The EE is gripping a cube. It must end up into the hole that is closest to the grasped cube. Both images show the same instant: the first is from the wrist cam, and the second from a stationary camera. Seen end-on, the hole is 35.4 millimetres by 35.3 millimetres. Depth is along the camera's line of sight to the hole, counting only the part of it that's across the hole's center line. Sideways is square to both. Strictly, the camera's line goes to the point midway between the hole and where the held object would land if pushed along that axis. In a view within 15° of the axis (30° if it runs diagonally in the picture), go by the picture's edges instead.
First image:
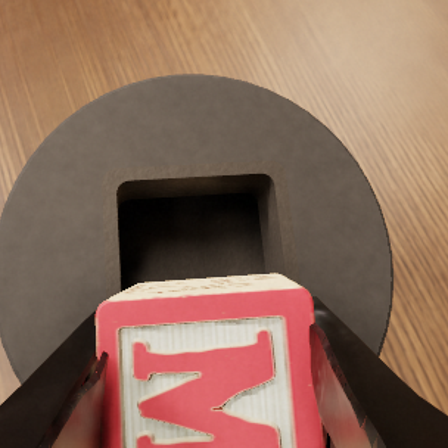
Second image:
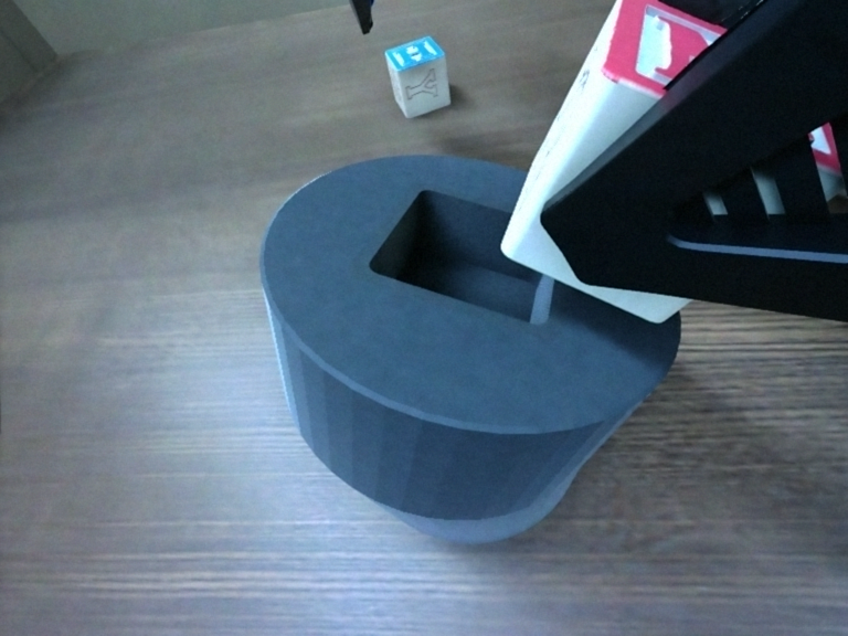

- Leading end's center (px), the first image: (213, 360)
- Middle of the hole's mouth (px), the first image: (203, 256)
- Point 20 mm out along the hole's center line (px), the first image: (216, 241)
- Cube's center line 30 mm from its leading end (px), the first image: (210, 406)
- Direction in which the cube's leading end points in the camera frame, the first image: [0.00, 0.15, 0.99]
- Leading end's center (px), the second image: (591, 234)
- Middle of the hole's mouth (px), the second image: (474, 246)
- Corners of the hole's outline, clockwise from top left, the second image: (422, 187), (562, 228), (546, 328), (364, 269)
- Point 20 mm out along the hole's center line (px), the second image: (498, 155)
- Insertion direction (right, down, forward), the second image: [-0.13, 0.69, 0.72]
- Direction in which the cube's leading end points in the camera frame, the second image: [-0.21, 0.52, 0.83]
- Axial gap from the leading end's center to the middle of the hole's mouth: 10.9 mm
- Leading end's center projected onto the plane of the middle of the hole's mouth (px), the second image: (568, 278)
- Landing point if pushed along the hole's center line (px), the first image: (206, 358)

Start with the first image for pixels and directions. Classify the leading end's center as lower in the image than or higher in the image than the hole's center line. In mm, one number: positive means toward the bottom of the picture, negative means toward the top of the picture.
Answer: 20.6

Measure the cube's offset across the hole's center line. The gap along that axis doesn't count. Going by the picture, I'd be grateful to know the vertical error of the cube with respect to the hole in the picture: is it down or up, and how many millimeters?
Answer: Down, 20.6 mm

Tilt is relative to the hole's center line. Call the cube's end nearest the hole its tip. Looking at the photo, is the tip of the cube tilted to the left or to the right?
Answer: To the right.

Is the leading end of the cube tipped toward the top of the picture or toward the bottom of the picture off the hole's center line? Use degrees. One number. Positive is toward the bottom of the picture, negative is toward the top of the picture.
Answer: -9
